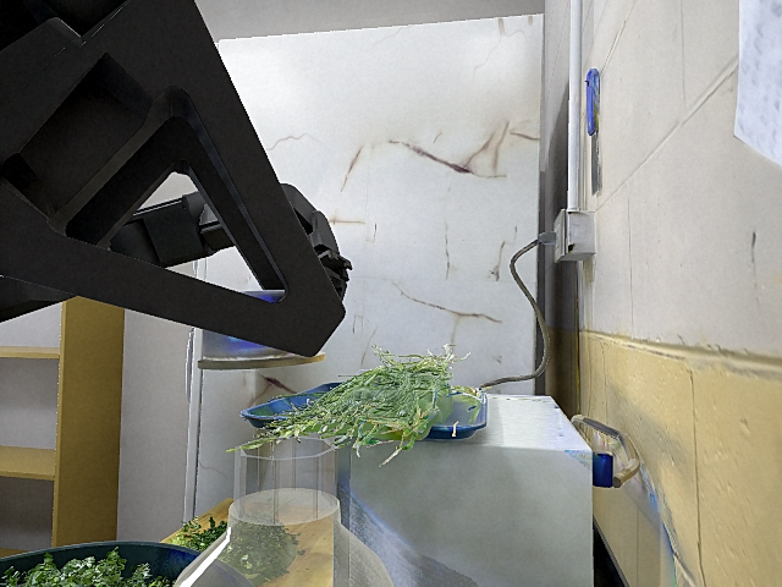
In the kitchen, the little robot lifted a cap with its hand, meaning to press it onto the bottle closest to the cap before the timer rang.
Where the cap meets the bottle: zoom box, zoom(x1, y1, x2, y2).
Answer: zoom(130, 240, 400, 510)
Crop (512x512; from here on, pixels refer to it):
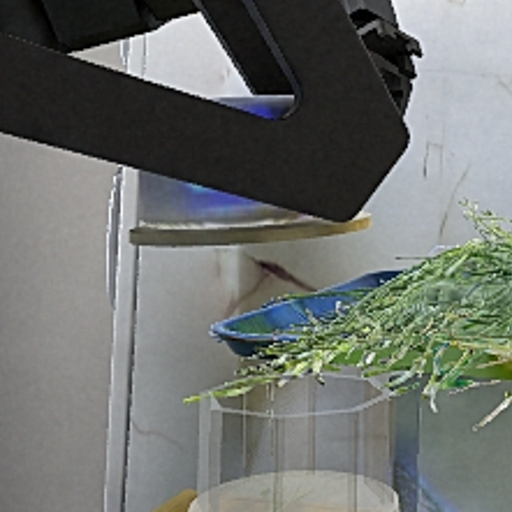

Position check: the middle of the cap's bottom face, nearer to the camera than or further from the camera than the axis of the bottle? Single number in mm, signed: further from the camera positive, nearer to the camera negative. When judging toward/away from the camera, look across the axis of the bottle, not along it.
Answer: +7.6

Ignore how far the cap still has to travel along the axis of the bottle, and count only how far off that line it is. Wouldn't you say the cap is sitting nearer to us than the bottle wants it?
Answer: No

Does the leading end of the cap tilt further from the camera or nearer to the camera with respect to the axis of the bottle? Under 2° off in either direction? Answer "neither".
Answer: neither

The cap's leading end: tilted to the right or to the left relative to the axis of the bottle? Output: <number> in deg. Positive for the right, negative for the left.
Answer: +4

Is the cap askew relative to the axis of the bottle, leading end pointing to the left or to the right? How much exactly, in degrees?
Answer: 4° right

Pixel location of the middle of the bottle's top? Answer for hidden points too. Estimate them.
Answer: (297, 392)

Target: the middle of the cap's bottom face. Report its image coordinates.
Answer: (253, 232)

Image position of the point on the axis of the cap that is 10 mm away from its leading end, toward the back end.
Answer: (250, 160)

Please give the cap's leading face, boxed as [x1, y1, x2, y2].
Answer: [129, 220, 371, 246]

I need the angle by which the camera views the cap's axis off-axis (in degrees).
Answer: 85

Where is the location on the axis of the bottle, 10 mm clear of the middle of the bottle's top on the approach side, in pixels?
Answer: (299, 316)

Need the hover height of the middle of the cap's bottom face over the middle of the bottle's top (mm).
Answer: 20.5

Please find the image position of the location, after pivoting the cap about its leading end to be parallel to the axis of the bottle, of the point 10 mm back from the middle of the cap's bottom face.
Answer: (255, 160)

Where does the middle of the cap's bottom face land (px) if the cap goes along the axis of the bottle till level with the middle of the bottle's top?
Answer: (250, 381)
